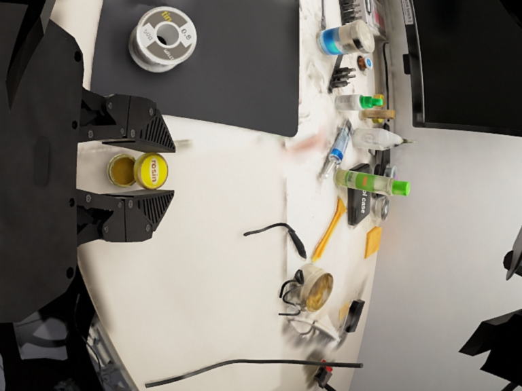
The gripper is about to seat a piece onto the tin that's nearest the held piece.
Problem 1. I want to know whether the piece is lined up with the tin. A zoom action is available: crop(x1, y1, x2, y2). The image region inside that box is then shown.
crop(110, 90, 230, 210)
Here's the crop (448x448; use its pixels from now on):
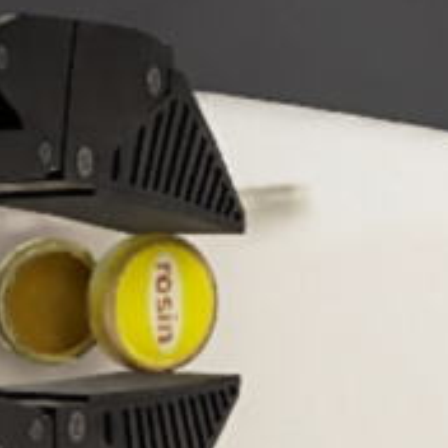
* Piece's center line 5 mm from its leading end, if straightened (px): (152, 304)
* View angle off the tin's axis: 13.2°
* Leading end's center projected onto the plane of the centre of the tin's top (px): (121, 296)
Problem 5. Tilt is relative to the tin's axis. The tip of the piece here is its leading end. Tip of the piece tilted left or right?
Left
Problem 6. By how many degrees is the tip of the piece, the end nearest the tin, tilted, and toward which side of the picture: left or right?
14.6° to the left
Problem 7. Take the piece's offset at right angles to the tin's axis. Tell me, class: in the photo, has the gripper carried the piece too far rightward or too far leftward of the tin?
It has carried it too far rightward.
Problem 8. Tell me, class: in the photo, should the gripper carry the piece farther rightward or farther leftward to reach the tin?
It should carry it farther leftward.
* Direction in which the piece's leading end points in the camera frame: [-0.83, -0.07, 0.56]
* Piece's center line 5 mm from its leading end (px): (157, 302)
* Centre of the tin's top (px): (58, 304)
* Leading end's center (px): (145, 302)
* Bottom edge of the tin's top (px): (62, 362)
